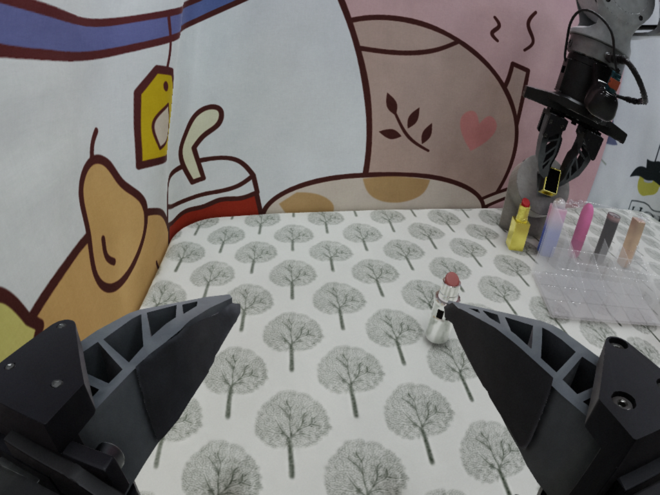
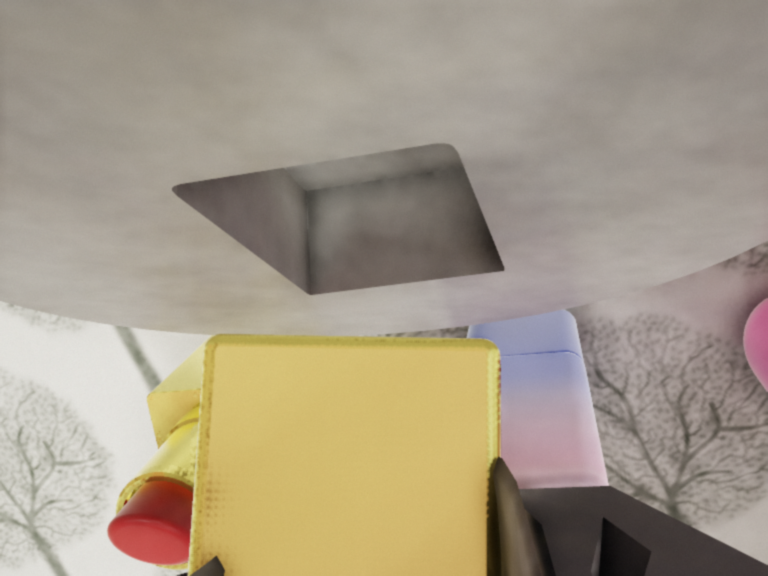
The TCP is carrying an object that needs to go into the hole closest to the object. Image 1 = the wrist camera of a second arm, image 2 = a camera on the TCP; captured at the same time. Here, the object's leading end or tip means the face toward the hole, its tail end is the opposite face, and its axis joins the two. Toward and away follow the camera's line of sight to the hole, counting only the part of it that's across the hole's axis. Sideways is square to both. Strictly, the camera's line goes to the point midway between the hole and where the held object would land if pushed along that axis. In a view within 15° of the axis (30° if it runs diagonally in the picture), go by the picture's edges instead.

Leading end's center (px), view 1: [547, 182]
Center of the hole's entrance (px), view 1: [544, 184]
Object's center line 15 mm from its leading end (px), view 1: [550, 180]
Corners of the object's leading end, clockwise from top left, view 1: [542, 168], [556, 173], [551, 196], [537, 191]
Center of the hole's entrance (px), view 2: [364, 236]
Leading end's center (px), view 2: [363, 364]
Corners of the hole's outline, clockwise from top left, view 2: [164, 186], [453, 140], [505, 270], [309, 295]
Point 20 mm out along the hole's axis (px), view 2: [377, 453]
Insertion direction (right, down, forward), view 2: [-0.06, -0.96, 0.27]
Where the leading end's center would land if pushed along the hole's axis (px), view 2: [356, 236]
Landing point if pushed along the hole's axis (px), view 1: [543, 184]
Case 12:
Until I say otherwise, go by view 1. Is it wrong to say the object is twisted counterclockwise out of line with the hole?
Yes
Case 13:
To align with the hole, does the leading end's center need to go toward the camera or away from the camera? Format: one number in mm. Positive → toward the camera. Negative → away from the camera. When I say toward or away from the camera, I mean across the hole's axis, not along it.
-1
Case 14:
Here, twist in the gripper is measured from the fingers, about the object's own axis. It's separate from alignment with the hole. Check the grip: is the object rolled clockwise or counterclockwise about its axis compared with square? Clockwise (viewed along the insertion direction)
Counterclockwise
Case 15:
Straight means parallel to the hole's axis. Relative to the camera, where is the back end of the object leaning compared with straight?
Toward the camera
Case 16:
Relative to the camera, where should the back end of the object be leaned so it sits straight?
Away from the camera
